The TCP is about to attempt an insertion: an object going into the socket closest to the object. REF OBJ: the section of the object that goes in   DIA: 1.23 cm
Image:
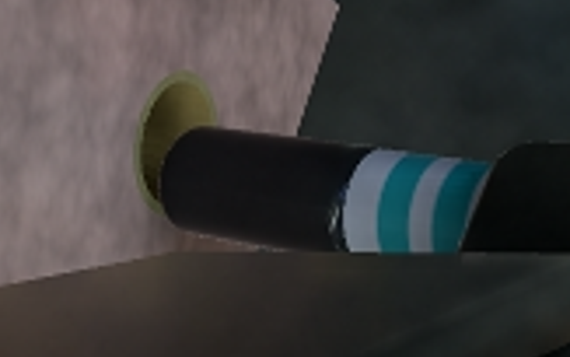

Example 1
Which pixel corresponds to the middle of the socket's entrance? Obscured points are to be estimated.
[177, 143]

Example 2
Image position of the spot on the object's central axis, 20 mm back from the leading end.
[330, 200]

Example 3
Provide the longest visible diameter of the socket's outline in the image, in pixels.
125

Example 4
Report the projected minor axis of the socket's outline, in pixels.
69

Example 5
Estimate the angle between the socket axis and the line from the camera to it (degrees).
56

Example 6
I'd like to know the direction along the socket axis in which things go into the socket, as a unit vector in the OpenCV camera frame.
[-0.90, -0.07, 0.43]

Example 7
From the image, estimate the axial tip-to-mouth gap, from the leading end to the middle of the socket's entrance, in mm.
5.1

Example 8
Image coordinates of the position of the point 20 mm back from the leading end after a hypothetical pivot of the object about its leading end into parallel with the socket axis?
[344, 201]

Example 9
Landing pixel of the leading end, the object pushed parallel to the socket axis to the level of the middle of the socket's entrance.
[152, 172]

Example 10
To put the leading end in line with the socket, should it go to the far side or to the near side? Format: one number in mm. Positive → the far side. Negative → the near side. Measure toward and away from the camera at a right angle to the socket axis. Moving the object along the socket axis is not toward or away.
4.2

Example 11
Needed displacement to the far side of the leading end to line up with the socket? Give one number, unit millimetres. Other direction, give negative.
4.2

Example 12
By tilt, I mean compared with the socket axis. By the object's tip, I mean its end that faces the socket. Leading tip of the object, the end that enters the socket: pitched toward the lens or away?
Away

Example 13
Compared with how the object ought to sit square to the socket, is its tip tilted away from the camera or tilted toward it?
Away from the camera
